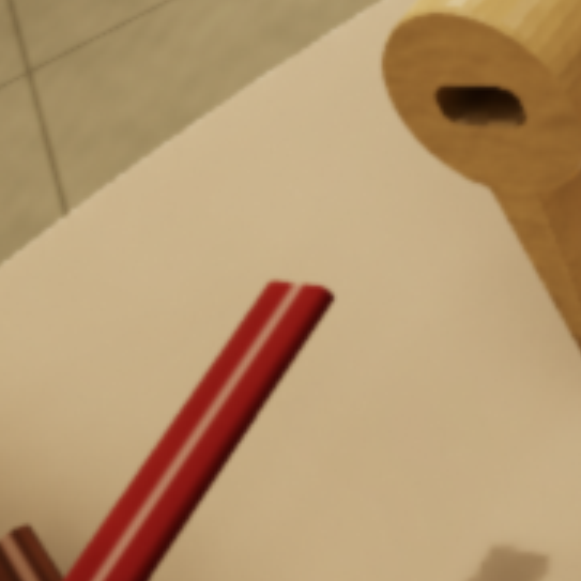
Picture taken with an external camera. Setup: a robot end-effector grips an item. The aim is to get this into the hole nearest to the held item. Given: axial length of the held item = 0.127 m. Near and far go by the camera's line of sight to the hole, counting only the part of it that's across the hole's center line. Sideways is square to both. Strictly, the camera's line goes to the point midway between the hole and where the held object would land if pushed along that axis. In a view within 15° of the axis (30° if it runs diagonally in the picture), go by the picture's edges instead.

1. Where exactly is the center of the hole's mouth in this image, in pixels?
(479, 106)
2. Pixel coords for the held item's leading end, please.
(300, 290)
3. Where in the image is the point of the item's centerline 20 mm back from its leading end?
(144, 523)
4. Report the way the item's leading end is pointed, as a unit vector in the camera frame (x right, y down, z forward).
[0.47, -0.70, 0.54]
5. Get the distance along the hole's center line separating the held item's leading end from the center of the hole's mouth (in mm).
23 mm
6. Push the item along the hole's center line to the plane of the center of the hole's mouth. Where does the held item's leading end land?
(467, 86)
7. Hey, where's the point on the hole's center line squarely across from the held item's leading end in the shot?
(315, 311)
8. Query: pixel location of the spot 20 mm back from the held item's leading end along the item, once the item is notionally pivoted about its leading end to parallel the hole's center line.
(128, 501)
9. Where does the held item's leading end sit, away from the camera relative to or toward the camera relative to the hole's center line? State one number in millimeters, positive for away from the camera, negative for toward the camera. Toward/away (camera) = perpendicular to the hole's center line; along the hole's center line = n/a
-1
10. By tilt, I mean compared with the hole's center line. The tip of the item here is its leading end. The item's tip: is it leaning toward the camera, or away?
toward
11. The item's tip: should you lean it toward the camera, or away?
away
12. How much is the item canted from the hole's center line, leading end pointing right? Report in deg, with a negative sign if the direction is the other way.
-4.7
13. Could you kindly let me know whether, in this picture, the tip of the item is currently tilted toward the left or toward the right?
The tip is tilted toward the left.
